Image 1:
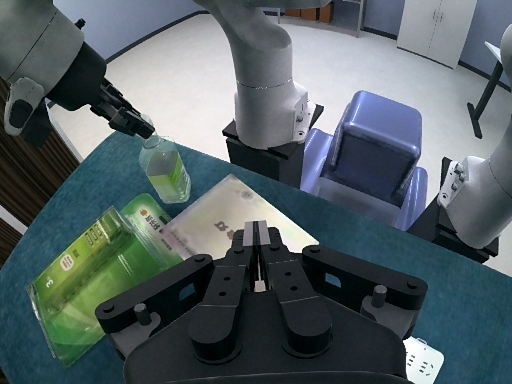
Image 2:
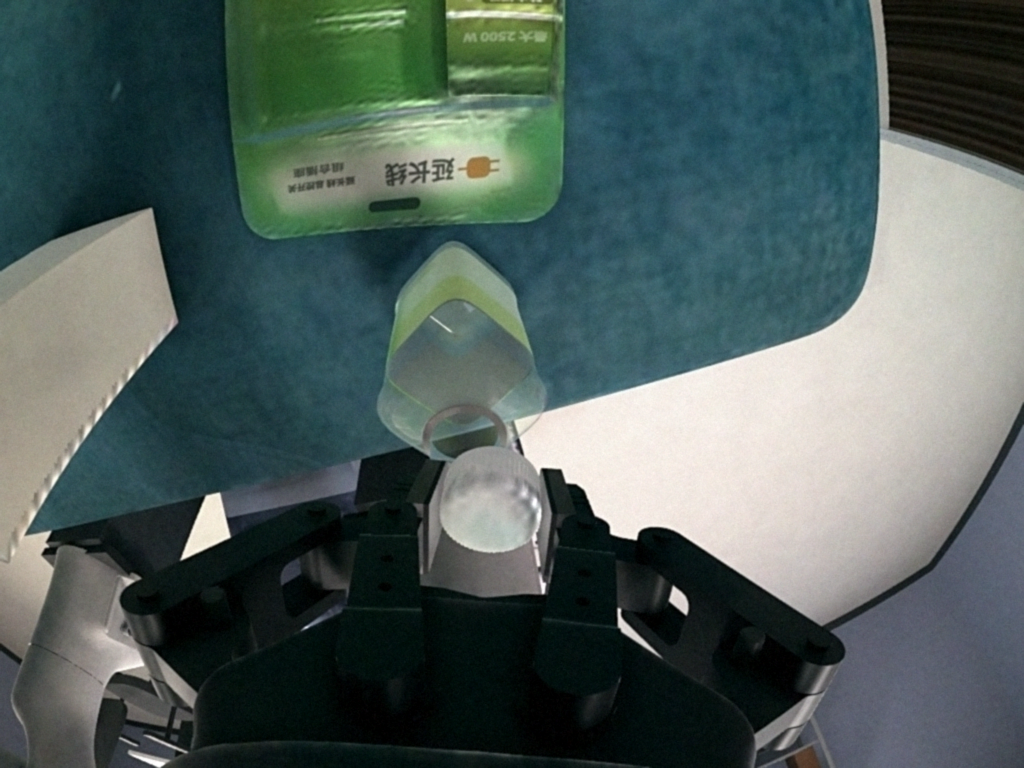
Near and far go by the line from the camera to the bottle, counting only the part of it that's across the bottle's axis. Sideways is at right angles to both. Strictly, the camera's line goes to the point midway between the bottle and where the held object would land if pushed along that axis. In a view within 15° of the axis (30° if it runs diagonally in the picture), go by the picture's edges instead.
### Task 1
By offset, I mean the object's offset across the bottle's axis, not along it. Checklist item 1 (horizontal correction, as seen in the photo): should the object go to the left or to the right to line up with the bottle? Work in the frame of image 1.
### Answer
Right
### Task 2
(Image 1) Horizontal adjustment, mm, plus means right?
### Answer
2 mm
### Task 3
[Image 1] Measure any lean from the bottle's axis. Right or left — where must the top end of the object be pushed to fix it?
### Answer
It must be pushed to the right.
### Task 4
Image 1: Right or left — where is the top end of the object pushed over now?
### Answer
It is pushed over to the left.
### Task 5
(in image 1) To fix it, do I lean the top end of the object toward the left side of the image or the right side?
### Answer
Right side
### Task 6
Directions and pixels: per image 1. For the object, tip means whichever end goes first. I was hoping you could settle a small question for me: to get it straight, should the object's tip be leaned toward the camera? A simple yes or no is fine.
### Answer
Yes
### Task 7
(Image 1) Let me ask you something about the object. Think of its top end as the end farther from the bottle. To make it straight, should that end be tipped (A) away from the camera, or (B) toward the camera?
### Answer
A
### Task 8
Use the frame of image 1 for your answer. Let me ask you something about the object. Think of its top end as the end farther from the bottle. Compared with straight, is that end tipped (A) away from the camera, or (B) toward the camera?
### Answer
B
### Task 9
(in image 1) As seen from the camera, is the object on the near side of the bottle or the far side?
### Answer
far
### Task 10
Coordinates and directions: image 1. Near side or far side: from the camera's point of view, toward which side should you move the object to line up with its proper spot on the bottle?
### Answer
Near side
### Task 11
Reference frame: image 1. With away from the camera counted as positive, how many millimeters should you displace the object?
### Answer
-8 mm
